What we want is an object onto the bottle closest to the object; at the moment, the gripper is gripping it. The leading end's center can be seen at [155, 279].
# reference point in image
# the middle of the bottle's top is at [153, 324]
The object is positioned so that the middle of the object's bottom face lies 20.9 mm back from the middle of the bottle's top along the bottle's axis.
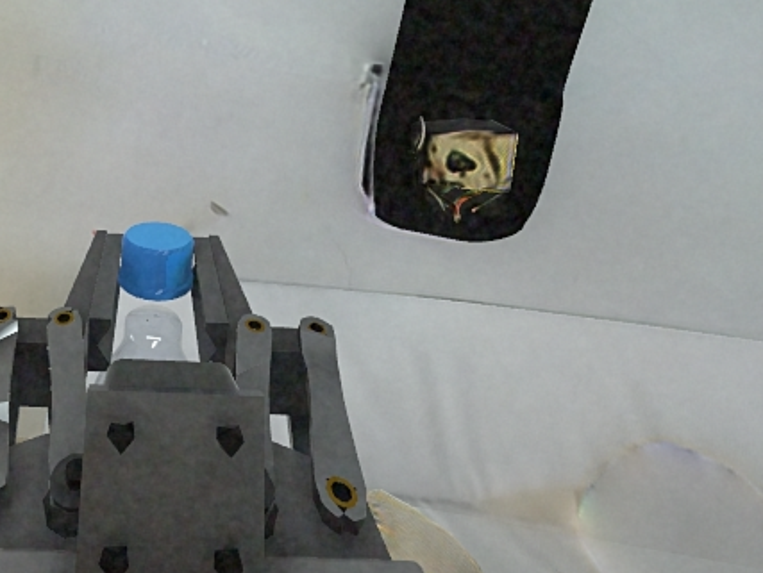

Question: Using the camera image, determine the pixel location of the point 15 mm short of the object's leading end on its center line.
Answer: [157, 247]
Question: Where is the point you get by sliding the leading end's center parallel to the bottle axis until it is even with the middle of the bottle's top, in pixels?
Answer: [152, 319]
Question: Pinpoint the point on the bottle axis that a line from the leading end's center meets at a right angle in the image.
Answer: [156, 284]
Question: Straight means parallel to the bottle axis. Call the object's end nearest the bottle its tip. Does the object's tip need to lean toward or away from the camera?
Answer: It needs to lean away from the camera.
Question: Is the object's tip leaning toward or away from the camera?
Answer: It's leaning toward the camera.
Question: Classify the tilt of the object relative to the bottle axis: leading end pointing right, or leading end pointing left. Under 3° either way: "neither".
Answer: neither
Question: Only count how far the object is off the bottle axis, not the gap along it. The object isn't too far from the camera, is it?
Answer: Yes, it is.
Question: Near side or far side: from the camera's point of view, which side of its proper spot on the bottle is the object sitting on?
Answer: Far side
